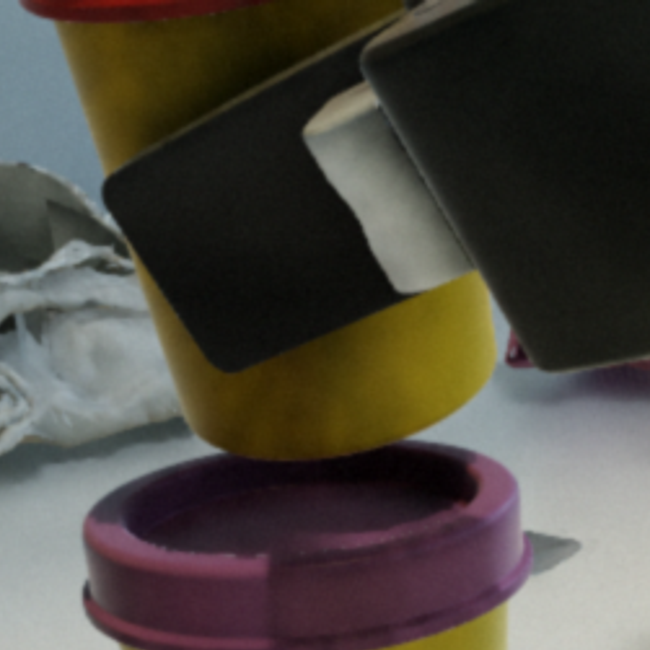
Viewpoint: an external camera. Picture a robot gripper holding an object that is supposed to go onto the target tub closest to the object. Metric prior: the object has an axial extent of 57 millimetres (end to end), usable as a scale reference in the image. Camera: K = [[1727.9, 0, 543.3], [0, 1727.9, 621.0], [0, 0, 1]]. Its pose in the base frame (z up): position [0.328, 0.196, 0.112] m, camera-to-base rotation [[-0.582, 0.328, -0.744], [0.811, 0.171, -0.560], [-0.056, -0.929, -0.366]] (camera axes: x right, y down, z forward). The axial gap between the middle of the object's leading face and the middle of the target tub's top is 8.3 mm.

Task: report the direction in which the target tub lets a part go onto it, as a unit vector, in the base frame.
[0.00, 0.00, -1.00]

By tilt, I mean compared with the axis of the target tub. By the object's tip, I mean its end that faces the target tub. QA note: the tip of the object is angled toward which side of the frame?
Right

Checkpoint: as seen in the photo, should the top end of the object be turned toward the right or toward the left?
right

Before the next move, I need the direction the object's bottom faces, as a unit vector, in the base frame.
[-0.23, -0.05, -0.97]

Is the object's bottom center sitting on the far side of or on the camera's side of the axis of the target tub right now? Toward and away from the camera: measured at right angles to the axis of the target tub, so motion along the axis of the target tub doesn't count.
far side

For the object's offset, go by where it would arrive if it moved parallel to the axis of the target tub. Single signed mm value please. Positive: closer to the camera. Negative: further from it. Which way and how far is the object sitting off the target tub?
-13.3

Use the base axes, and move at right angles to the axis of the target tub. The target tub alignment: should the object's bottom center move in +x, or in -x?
+x

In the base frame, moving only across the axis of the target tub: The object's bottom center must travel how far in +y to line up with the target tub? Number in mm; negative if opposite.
+5.2

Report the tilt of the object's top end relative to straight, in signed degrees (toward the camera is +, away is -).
+12°

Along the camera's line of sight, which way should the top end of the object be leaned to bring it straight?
Away from the camera

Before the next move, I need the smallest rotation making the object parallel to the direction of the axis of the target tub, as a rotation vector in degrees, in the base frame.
[3, -13, 0]
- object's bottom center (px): [342, 386]
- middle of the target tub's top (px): [302, 494]
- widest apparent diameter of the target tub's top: 438 px
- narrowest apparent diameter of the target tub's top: 126 px
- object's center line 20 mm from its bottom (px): [303, 219]
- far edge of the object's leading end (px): [330, 324]
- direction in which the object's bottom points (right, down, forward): [0.14, 0.82, 0.56]
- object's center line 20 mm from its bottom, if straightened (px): [324, 207]
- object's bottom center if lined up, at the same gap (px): [293, 419]
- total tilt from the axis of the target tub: 14 deg
